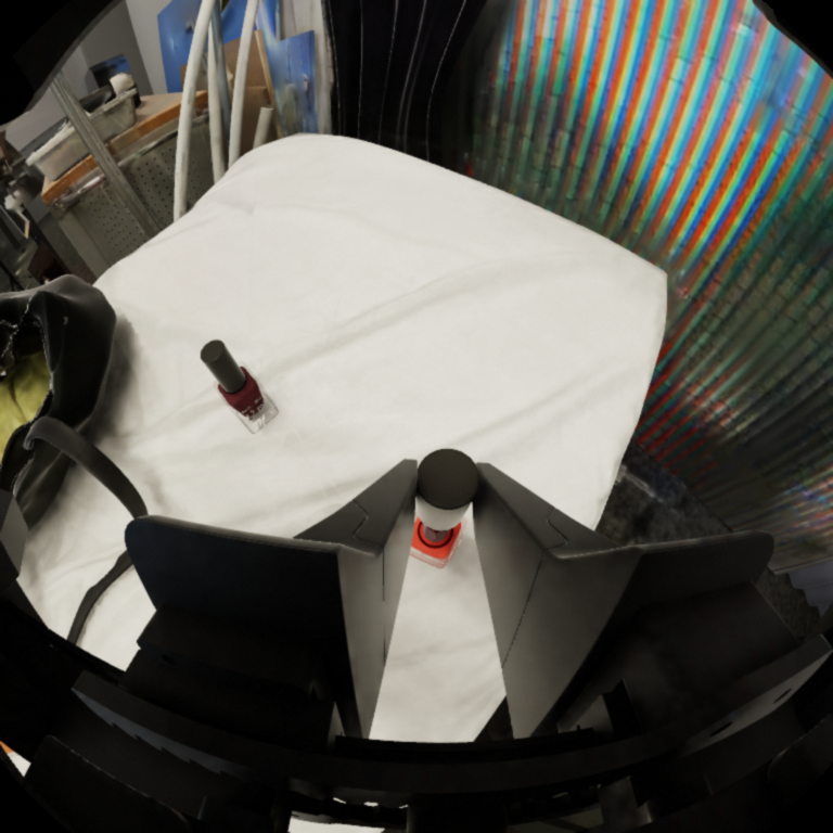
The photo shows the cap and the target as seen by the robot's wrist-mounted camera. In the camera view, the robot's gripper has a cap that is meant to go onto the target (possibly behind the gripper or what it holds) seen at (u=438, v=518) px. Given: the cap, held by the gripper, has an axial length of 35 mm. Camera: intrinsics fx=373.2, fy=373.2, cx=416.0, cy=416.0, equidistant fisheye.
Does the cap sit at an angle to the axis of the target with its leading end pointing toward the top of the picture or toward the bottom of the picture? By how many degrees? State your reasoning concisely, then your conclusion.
Leading end at [440, 507]
30 mm back along its center line: [446, 482]
If it were straight, that would be at [447, 481]
The difference has a component of 0.9 px toward the bottom of the picture
At about 3.51 px/mm, that's 0.9 / 3.51 = 0.3 mm
Its top leans asin(0.3 / 30) = 1° that way, so its leading end points toward the top of the picture
=> 1° up
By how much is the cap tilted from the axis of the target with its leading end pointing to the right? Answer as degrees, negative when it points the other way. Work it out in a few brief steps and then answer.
Leading end at [440, 507]
30 mm back along its center line: [446, 482]
If it were straight, that would be at [447, 481]
The difference has a component of 0.5 px to the left
At about 3.68 px/mm, that's 0.5 / 3.68 = 0.1 mm
Its top leans asin(0.1 / 30) = 0° that way
=> 0
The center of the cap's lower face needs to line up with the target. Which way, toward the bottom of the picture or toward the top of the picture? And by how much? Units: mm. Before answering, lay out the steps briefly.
Leading end at [440, 507], target at [438, 518]
Gap along the axis ≈ 31.0 mm
Pushed straight on, it lands at [436, 523]
Its miss has a component of 5.0 px toward the bottom of the picture
Scale that way ≈ 2.27 px/mm
Offset = 5.0 / 2.27 = 2.2 mm
=> 2.2 mm up
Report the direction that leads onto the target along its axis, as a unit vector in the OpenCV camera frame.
[0.00, 0.46, 0.89]
